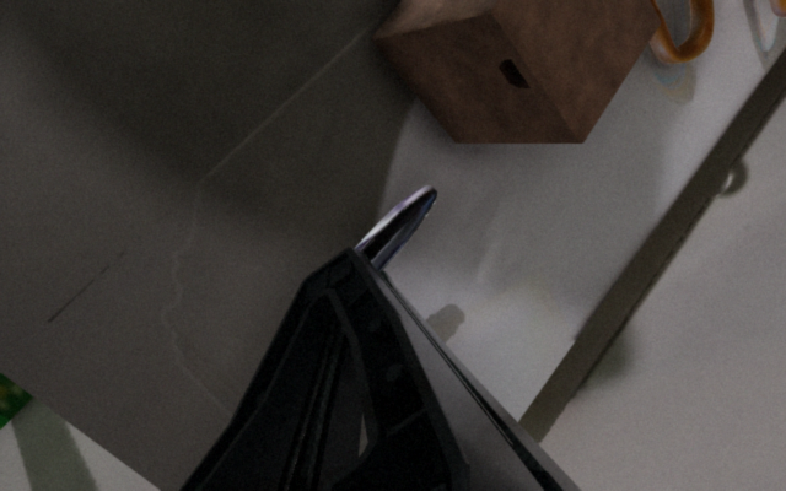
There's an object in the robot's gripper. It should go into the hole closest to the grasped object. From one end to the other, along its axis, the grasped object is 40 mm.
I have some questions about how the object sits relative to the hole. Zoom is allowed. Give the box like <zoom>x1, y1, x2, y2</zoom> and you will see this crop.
<zoom>280, 0, 580, 300</zoom>
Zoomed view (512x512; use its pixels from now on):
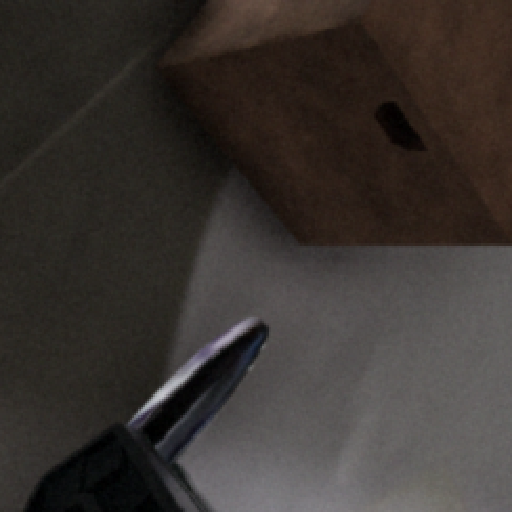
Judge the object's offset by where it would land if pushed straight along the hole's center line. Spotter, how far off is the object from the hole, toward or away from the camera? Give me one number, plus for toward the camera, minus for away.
+1.9 mm
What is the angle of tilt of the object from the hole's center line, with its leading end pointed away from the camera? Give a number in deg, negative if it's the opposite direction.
-12.0
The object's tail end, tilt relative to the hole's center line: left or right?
left
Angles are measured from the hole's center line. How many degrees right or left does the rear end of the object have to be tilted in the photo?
6.7° right.
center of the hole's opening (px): (397, 128)
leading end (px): (258, 320)
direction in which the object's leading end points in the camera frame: [0.67, -0.74, 0.06]
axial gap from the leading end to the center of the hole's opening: 33.6 mm
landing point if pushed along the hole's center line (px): (400, 120)
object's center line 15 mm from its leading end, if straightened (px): (189, 417)
